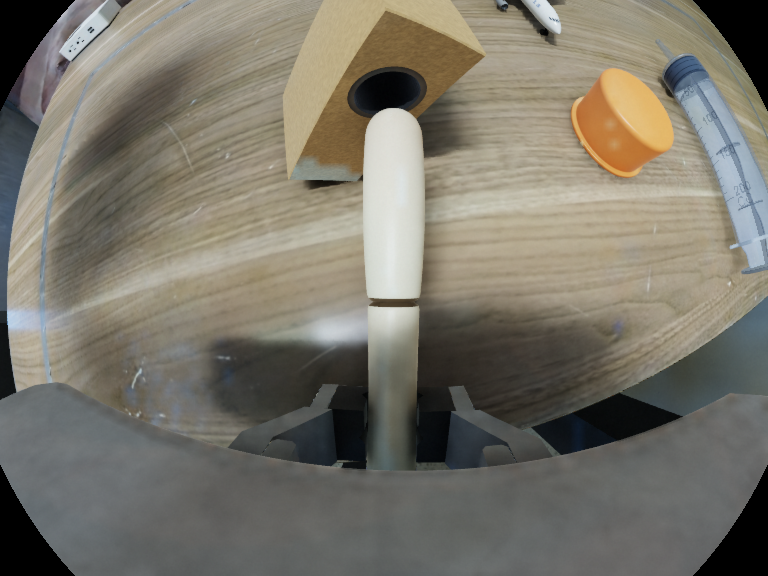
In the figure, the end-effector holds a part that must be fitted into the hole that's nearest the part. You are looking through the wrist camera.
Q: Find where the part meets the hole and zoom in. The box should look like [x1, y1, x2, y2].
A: [240, 10, 540, 310]
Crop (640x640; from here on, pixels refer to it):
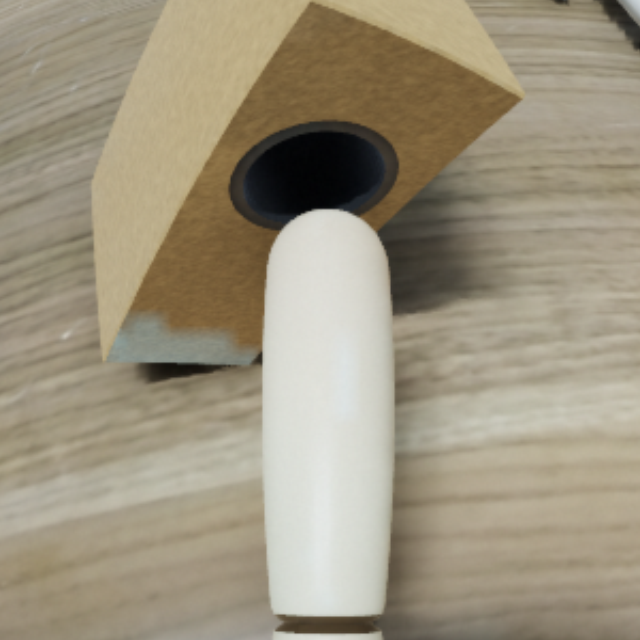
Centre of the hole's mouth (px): x=314, y=181
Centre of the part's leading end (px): x=327, y=219
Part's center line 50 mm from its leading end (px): x=327, y=577
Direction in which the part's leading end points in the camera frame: [0.01, -1.00, -0.01]
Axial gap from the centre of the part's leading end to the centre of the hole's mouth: 8 mm
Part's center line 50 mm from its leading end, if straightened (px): x=413, y=566
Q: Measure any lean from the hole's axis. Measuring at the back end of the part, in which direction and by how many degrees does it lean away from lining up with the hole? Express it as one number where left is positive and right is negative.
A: +12°
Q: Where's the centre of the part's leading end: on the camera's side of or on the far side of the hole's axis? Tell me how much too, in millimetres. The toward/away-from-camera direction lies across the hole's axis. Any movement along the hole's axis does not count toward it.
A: 0 mm
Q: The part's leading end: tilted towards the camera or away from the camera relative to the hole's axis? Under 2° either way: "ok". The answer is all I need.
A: Towards
